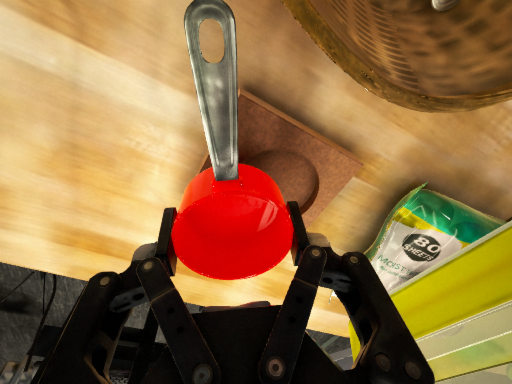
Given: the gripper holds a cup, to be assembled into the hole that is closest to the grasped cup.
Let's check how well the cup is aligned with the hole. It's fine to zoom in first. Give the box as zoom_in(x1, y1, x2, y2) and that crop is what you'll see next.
zoom_in(110, 20, 420, 330)
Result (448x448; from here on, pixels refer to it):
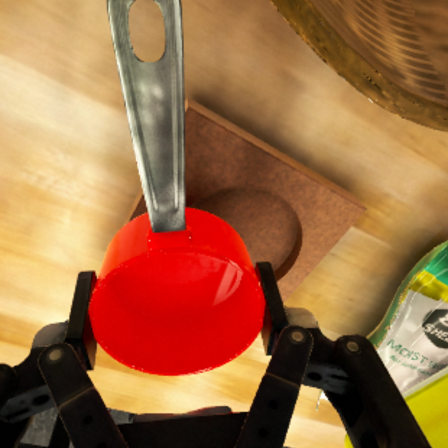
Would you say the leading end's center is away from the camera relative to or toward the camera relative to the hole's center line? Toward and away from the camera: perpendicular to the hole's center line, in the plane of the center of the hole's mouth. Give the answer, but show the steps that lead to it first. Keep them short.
Leading end at (177, 269), hole at (237, 247)
Gap along the axis ≈ 22.7 mm
Pushed straight in, it lands at (177, 244)
Its miss has a component of 11.0 px toward the camera
Scale that way ≈ 1.51 px/mm
Offset = 11.0 / 1.51 = 7.3 mm
Final answer: Toward
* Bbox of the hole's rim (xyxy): [171, 186, 302, 296]
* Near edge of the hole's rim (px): (232, 186)
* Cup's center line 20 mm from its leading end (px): (178, 296)
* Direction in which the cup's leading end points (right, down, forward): [-0.09, -0.56, 0.82]
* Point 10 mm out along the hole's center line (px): (239, 257)
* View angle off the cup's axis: 37°
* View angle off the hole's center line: 35°
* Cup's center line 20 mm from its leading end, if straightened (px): (178, 296)
